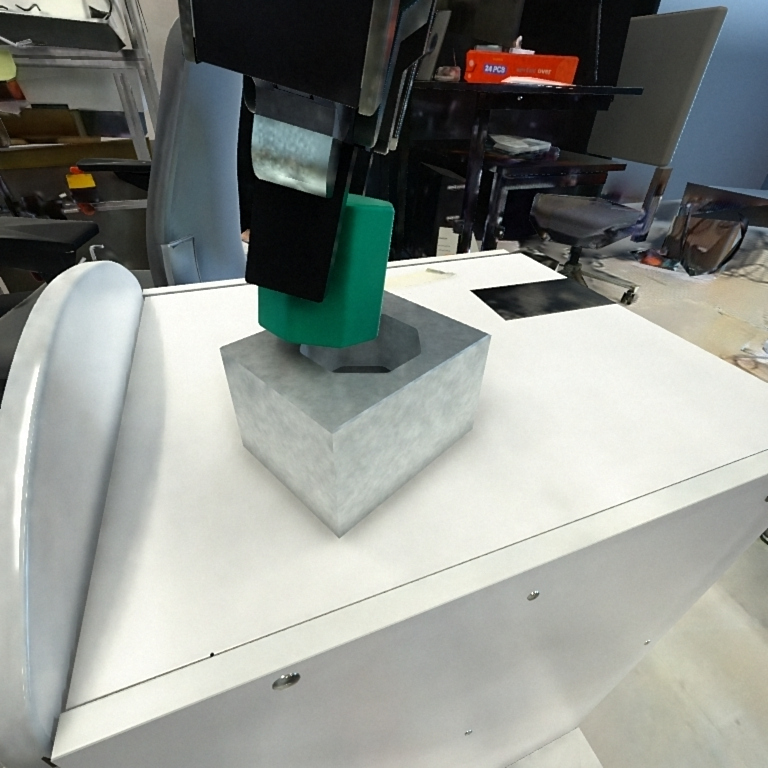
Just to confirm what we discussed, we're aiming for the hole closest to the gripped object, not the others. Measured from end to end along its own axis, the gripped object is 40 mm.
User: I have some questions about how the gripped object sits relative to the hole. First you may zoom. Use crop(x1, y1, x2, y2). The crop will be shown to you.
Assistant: crop(190, 170, 510, 490)
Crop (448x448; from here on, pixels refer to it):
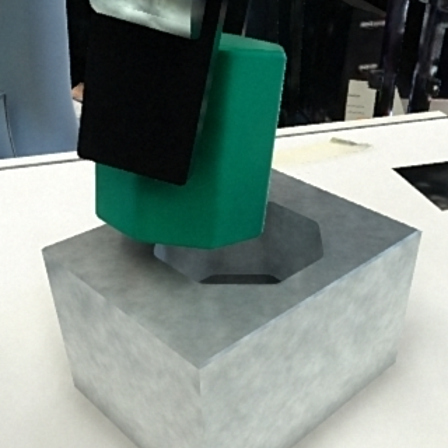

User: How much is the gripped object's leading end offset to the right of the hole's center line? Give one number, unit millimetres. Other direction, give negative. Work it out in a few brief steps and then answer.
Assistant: Lower end at (182, 216), hole at (239, 237)
Gap along the axis ≈ 5.3 mm
Pushed straight in, it lands at (183, 235)
Its miss has a component of 55.3 px to the left
Scale that way ≈ 4.06 px/mm
Offset = 55.3 / 4.06 = 13.6 mm
=> -13.6

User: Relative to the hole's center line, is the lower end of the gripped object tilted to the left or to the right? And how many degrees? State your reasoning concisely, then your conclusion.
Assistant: Lower end at (182, 216)
10 mm back along its center line: (184, 176)
If it were straight, that would be at (179, 178)
The difference has a component of 5.3 px to the right
At about 4.33 px/mm, that's 5.3 / 4.33 = 1.2 mm
Its rear end leans asin(1.2 / 10) = 7° that way, so its lower end points to the left
=> 7° left

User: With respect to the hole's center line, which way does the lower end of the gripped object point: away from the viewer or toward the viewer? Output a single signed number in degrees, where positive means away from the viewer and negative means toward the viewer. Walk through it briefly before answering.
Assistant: If it were straight, the gripped object would be seen about 62° from end-on
It's seen about 69° from end-on
Its rear end leans 69 - 62 = 7° away from the viewer, so its lower end points toward the viewer
=> -7
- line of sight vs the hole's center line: 60°
